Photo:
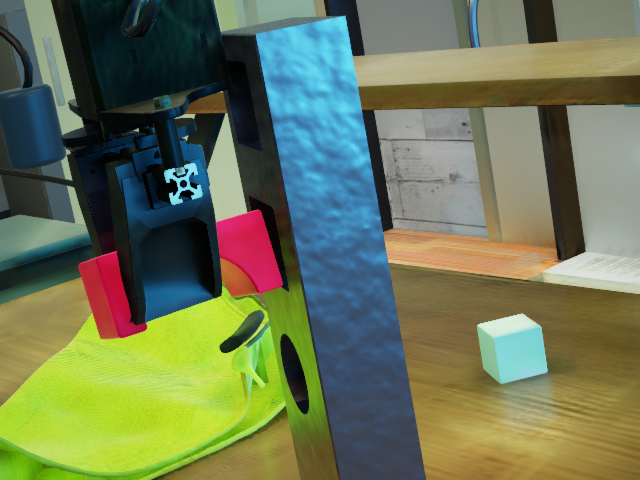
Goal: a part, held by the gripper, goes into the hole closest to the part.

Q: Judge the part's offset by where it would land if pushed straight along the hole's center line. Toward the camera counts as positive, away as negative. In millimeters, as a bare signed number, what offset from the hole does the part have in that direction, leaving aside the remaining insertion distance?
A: -3
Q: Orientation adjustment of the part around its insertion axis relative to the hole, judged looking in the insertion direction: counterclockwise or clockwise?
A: clockwise
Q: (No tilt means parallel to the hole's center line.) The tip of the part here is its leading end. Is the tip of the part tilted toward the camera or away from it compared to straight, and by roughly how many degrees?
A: Away from the camera, 7°
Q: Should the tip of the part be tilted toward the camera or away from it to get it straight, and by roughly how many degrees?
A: Toward the camera, 7°
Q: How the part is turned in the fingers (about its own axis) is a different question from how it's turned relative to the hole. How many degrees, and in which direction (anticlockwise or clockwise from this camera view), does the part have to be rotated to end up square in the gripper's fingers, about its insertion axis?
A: 13°, clockwise
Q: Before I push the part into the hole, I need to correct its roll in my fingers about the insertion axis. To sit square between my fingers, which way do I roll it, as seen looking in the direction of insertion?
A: Clockwise
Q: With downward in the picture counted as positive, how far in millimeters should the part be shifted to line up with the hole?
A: -2 mm
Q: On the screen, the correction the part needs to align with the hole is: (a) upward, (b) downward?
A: (a) upward
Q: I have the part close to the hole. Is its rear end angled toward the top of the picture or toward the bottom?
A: Bottom
